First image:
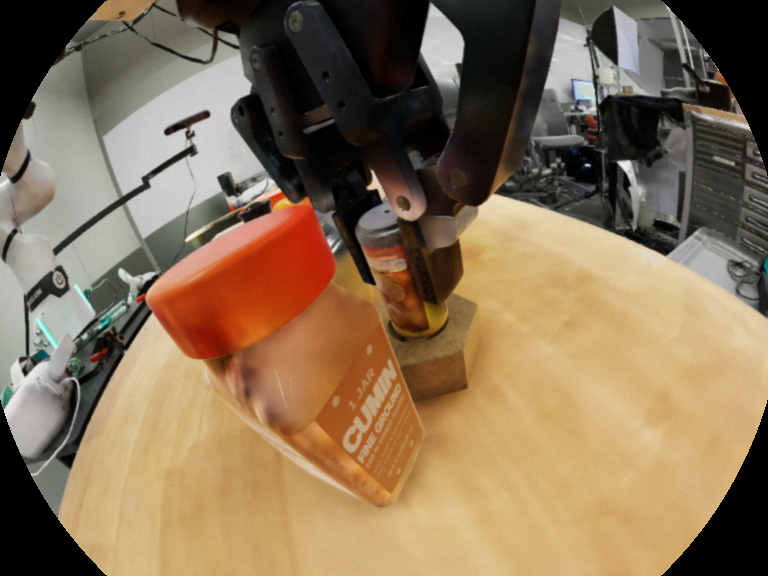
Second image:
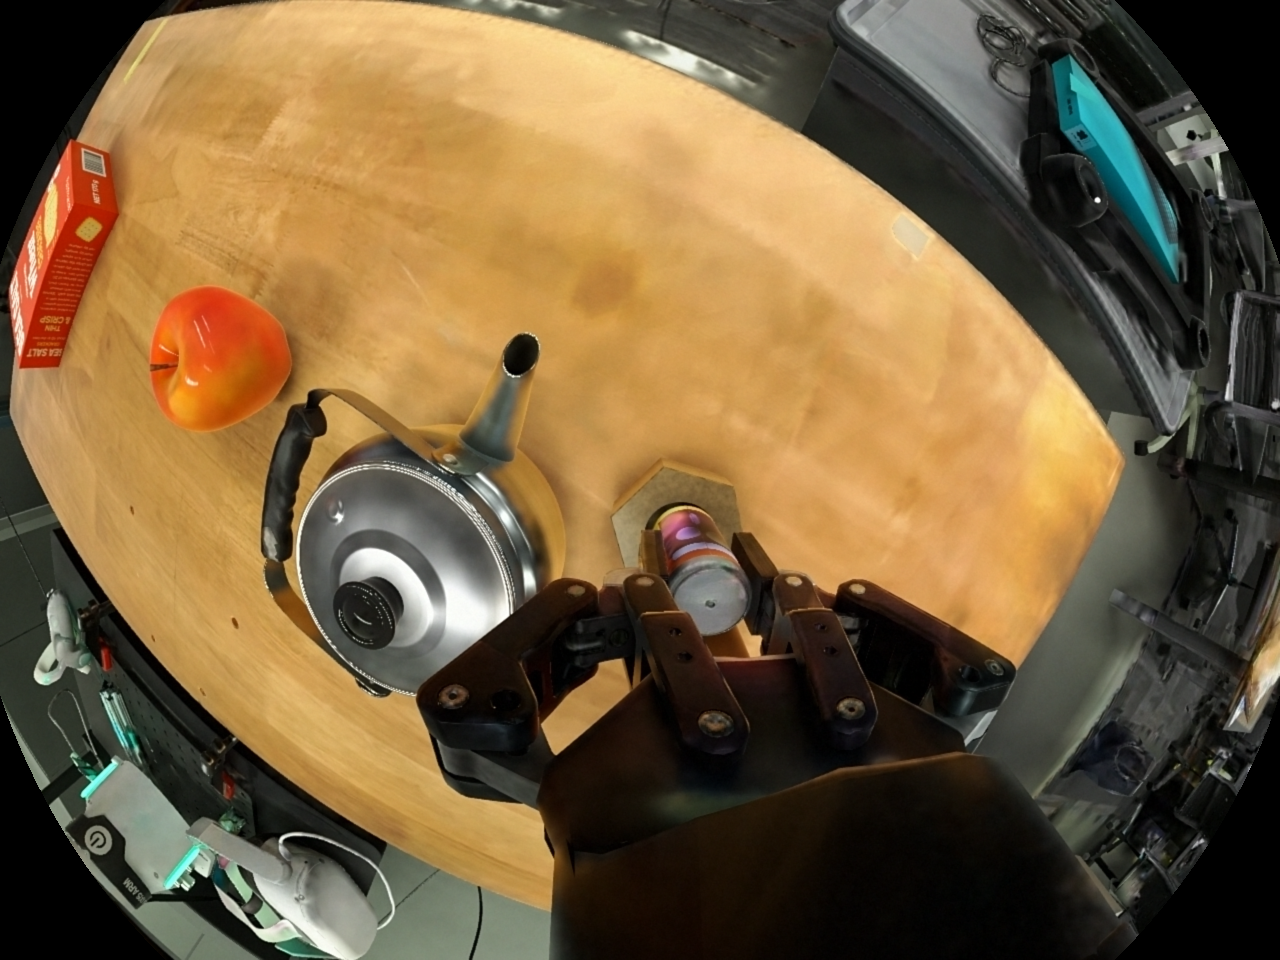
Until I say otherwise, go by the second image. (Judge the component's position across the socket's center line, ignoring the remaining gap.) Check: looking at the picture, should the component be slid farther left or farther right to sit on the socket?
Farther left

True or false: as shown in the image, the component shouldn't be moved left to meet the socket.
False

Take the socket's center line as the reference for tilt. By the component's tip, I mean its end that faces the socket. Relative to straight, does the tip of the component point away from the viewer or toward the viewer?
toward
